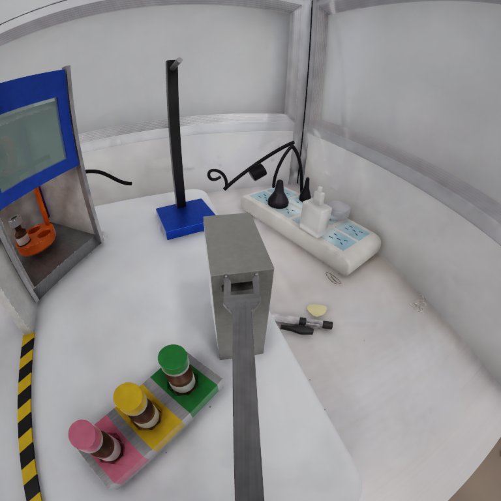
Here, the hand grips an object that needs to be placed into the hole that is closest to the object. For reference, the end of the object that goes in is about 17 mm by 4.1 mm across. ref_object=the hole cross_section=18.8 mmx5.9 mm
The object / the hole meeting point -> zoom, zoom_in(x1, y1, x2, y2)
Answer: zoom_in(150, 230, 340, 420)
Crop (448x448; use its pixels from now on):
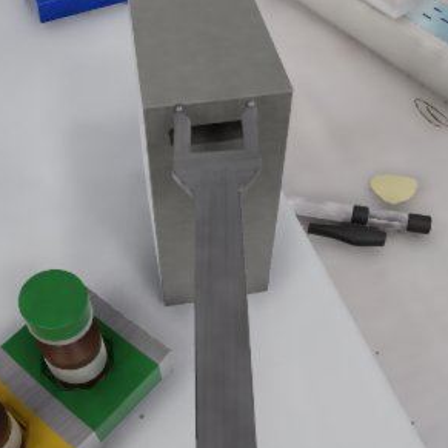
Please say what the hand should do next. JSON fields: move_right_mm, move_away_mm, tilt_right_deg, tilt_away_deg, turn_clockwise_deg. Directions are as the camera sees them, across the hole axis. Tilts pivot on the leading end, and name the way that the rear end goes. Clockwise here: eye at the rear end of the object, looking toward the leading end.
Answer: {"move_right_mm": -2.4, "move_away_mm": 10.4, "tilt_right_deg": 9, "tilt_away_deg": 2, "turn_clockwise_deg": 5}
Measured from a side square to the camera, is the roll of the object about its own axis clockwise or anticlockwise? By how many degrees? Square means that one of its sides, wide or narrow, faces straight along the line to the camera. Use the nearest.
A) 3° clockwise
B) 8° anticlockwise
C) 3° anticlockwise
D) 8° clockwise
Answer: C
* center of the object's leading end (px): [215, 103]
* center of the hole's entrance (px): [210, 133]
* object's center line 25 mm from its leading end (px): [217, 200]
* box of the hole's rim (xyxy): [167, 119, 253, 145]
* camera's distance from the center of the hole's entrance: 13.3 cm
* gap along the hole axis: 2.4 mm
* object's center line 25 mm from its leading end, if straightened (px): [241, 198]
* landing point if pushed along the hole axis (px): [213, 96]
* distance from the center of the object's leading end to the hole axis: 10.7 mm
